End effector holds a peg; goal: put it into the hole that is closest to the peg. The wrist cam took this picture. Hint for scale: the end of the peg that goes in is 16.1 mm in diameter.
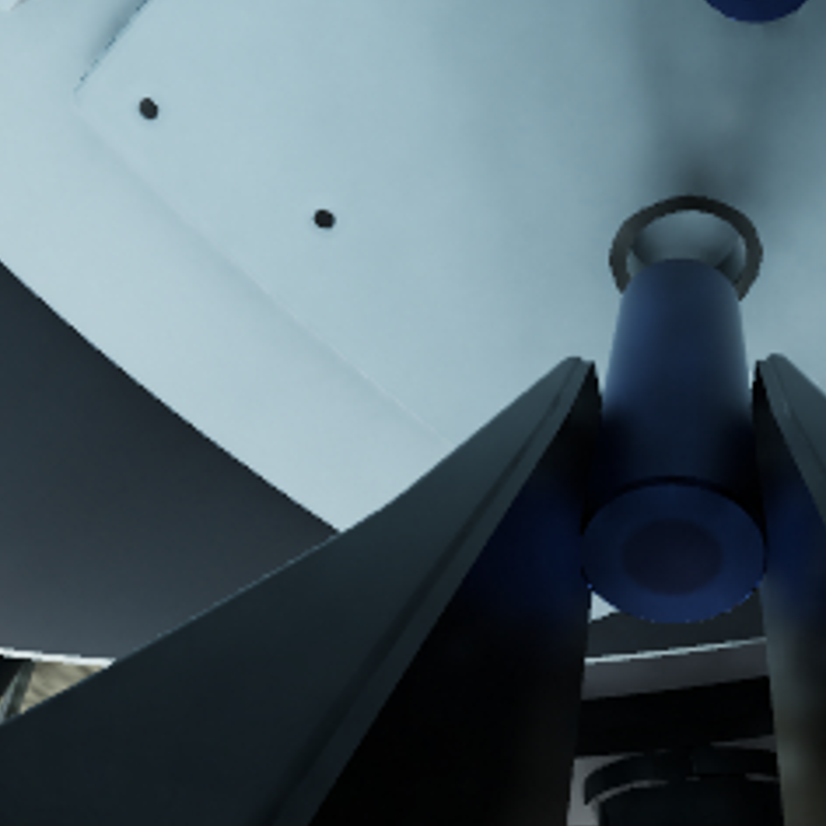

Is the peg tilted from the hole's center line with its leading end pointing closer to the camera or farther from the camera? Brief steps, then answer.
Leading end at (679, 313)
30 mm back along its center line: (677, 433)
If it were straight, that would be at (699, 491)
The difference has a component of 51.5 px closer to the camera
At about 6.21 px/mm, that's 51.5 / 6.21 = 8.3 mm
Its tail end leans asin(8.3 / 30) = 16° that way, so its leading end points farther from the camera
=> Farther
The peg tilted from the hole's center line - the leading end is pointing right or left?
Right
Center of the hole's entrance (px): (687, 261)
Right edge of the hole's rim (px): (747, 254)
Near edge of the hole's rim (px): (681, 211)
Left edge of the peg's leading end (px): (619, 319)
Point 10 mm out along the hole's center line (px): (693, 305)
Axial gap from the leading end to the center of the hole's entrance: 11.9 mm
